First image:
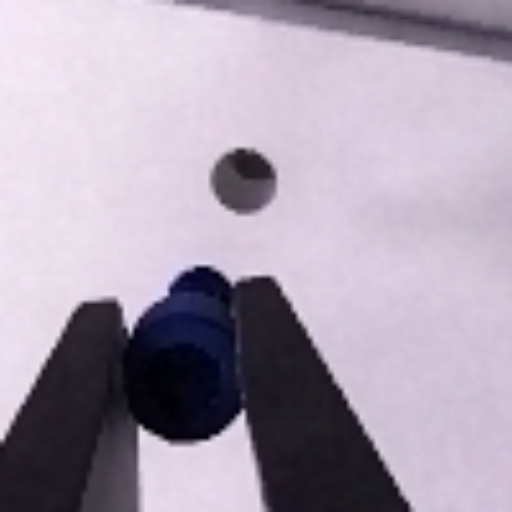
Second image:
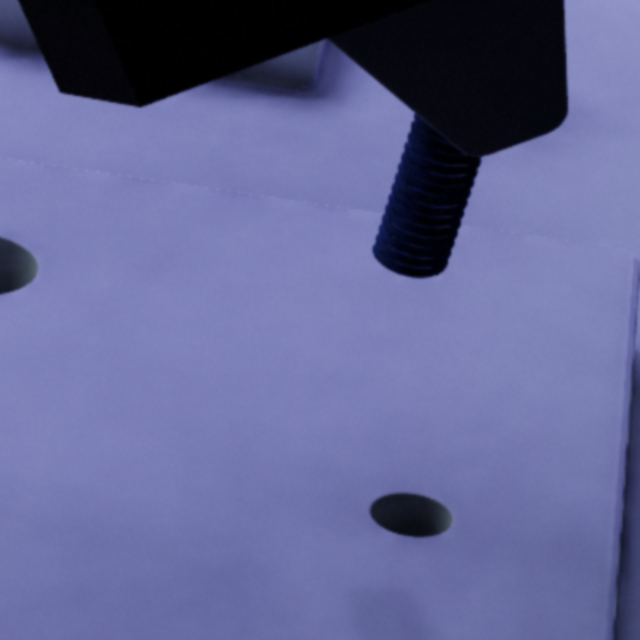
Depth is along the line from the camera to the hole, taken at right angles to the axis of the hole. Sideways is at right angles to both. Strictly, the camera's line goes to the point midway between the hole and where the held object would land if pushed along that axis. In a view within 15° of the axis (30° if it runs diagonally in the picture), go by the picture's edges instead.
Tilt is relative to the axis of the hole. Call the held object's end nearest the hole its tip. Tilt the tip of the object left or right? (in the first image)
Right

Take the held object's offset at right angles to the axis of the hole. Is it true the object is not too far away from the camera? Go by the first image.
No

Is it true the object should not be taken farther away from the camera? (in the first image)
Yes

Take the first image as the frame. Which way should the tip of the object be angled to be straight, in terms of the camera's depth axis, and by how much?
Toward the camera, 9°
